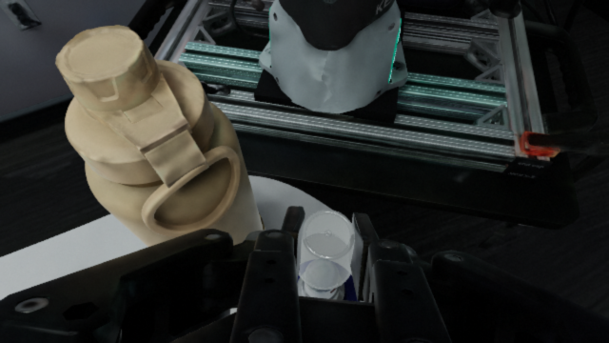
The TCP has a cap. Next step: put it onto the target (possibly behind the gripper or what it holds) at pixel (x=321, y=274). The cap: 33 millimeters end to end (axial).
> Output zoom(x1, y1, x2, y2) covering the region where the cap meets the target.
zoom(270, 210, 370, 310)
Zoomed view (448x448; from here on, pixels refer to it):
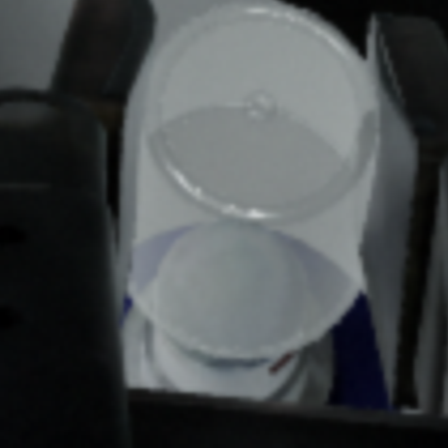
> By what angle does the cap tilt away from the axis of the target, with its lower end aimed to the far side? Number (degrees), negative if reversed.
0
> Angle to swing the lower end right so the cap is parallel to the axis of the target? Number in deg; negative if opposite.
1
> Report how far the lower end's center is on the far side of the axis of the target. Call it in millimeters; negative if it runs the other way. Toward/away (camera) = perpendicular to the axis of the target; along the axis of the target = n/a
1.9
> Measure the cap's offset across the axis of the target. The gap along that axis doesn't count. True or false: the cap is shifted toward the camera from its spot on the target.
False
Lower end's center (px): [240, 225]
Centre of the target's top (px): [231, 292]
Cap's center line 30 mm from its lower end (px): [258, 119]
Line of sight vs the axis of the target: 16°
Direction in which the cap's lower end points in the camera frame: [-0.01, 0.52, 0.85]
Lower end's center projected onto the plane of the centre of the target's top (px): [235, 276]
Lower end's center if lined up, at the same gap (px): [237, 243]
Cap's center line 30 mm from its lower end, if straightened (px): [253, 119]
